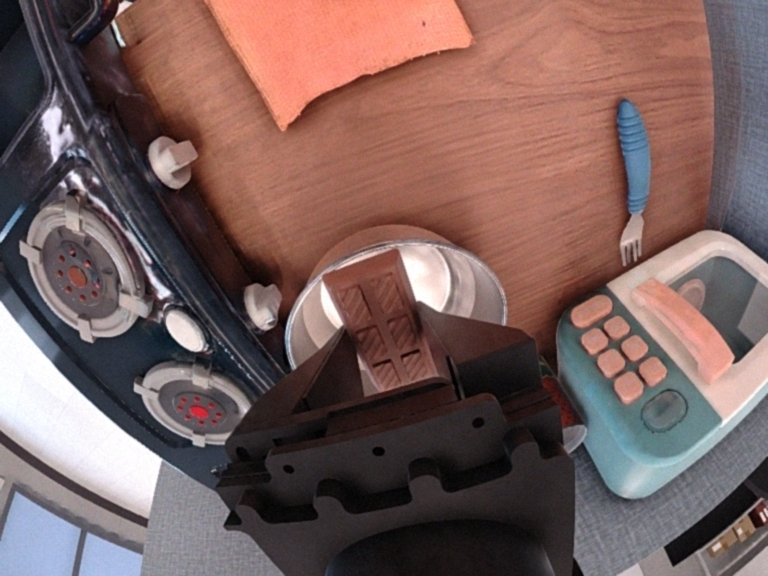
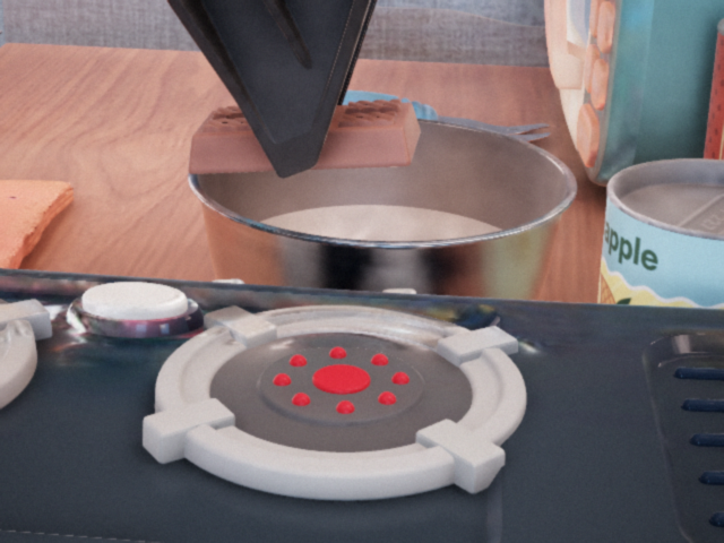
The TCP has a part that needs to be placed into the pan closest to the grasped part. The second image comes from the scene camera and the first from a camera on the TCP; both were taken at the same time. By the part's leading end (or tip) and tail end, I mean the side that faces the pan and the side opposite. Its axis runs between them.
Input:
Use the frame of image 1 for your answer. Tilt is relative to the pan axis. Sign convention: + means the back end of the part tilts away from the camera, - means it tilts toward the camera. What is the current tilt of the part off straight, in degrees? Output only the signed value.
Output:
-6
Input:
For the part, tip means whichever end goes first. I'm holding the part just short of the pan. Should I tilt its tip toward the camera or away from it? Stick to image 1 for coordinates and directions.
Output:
Toward the camera.
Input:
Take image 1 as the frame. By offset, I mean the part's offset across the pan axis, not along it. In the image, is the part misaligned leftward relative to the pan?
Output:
Yes
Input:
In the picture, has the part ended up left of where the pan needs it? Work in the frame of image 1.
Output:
Yes
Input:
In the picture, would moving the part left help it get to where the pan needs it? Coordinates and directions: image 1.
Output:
No
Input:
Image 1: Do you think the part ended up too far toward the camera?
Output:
Yes
